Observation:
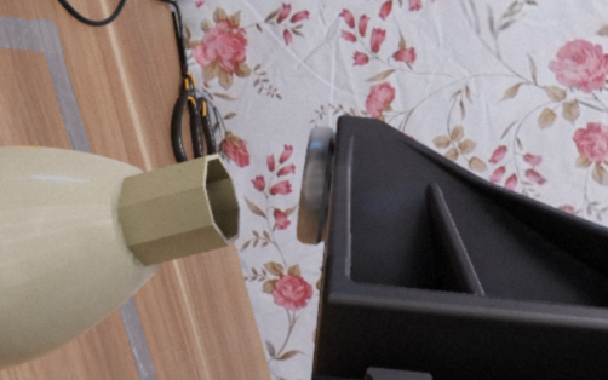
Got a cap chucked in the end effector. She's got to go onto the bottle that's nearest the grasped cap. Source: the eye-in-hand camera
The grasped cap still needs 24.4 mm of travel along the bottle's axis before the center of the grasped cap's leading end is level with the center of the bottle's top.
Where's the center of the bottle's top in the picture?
(222, 198)
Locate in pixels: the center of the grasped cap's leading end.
(304, 183)
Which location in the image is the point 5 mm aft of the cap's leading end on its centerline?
(321, 185)
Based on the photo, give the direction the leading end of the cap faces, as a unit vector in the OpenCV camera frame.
[-0.99, -0.12, 0.02]
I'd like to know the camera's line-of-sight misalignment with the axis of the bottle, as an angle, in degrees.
70.9 degrees
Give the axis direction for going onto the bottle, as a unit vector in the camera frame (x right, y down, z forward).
[-0.96, 0.26, 0.10]
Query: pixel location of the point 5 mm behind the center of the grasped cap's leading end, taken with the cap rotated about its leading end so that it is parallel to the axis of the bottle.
(321, 178)
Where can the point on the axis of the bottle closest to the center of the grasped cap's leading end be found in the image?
(303, 177)
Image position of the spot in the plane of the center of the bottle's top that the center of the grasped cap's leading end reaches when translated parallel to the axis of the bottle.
(224, 203)
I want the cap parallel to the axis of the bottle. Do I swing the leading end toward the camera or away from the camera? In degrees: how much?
away, 7.8 degrees
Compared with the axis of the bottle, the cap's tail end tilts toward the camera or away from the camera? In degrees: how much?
away, 7.8 degrees
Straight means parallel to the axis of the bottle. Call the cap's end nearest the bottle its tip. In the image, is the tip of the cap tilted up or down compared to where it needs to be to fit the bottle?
up
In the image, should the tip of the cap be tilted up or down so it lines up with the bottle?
down
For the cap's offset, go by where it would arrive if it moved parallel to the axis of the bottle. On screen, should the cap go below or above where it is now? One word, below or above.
above
